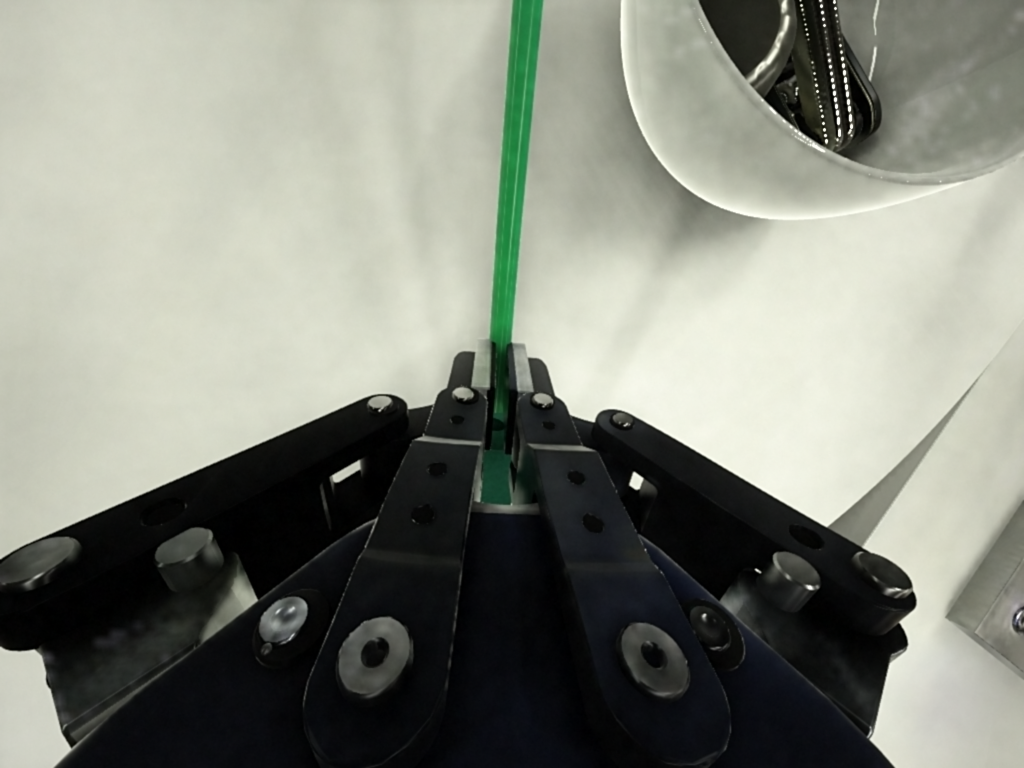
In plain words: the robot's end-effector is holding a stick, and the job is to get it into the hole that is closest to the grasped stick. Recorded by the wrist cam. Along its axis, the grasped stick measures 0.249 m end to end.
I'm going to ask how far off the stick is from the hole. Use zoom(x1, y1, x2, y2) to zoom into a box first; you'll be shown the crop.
zoom(430, 320, 550, 440)
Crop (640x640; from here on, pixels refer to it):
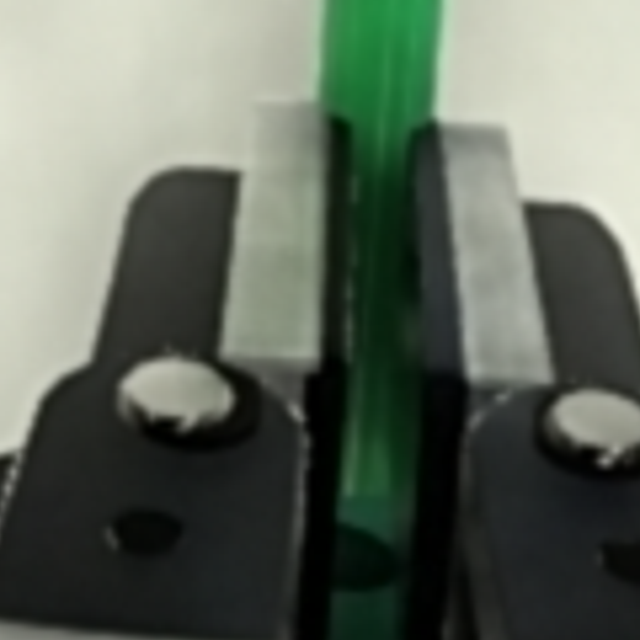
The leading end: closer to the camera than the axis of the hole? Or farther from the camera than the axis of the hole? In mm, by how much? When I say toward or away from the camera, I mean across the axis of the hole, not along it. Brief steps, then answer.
Leading end at (348, 471), hole at (331, 553)
Gap along the axis ≈ 6.5 mm
Pushed straight in, it lands at (330, 549)
Its miss has a component of 3.5 px farther from the camera
Scale that way ≈ 6.88 px/mm
Offset = 3.5 / 6.88 = 0.5 mm
=> 0.5 mm farther
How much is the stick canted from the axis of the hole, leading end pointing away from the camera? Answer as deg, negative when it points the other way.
-2
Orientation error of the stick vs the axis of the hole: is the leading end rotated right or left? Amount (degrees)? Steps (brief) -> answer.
Leading end at (348, 471)
30 mm back along its center line: (385, 55)
If it were straight, that would be at (445, 70)
The difference has a component of 62.0 px left
At about 15.37 px/mm, that's 62.0 / 15.37 = 4.0 mm
Its back end leans asin(4.0 / 30) = 8° that way, so its leading end points right
=> 8° right
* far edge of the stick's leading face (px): (354, 449)
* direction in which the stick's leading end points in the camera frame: [-0.10, 0.93, 0.35]
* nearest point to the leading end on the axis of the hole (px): (350, 475)
